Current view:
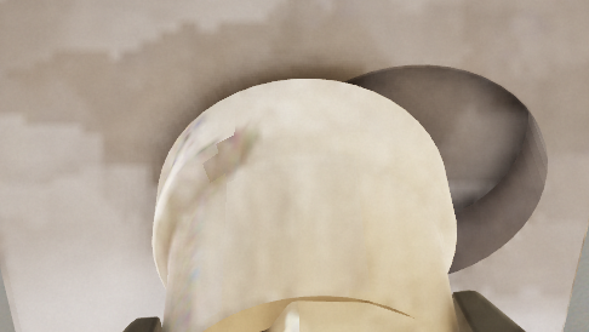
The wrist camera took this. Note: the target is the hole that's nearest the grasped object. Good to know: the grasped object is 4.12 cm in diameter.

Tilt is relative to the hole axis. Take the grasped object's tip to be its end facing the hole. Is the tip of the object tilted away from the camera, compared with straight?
Yes
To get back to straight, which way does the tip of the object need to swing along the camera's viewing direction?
Toward the camera
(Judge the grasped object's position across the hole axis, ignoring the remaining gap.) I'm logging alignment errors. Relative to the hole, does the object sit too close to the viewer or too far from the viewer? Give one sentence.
It sits too close to the viewer.
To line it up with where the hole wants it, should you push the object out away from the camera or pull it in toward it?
Push out
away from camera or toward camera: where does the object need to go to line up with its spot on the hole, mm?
away from camera, 3 mm
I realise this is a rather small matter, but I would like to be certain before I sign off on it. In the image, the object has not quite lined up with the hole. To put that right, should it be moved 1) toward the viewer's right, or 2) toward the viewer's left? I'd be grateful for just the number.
1
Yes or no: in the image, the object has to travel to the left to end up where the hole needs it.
No
